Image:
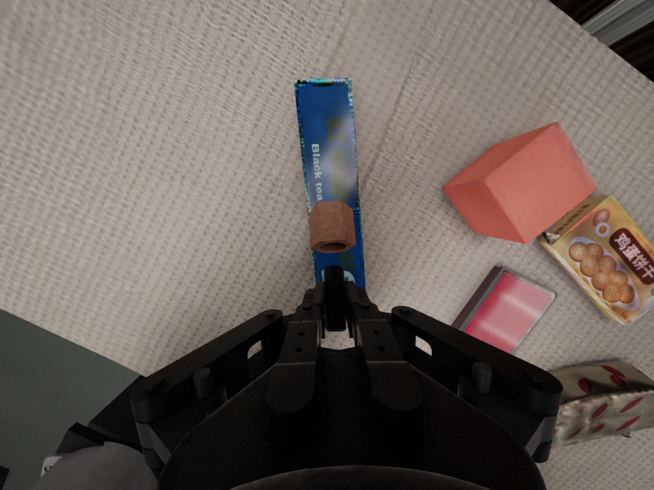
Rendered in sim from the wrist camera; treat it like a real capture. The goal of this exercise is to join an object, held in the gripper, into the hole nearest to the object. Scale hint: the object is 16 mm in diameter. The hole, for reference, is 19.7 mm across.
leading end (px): (333, 269)
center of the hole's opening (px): (333, 247)
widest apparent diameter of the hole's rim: 27 px
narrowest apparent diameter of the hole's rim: 8 px
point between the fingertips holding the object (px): (335, 298)
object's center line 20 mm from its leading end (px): (334, 294)
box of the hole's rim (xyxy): [319, 242, 346, 251]
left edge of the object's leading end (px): (323, 269)
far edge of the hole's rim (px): (333, 250)
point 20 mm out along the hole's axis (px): (334, 273)
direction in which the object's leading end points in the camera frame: [-0.02, -0.88, 0.47]
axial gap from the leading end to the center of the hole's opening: 14.2 mm
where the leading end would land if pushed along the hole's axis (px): (332, 251)
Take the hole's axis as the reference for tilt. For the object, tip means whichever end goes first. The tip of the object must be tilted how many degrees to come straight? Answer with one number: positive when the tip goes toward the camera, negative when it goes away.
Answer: +9°
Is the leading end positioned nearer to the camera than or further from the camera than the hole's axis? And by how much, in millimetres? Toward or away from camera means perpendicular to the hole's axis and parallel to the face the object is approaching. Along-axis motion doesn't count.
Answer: Can't tell exactly from this view: somewhere between 2.0 mm further and 13.0 mm further. I'd look again from closer, or from another side.
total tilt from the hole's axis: 9°
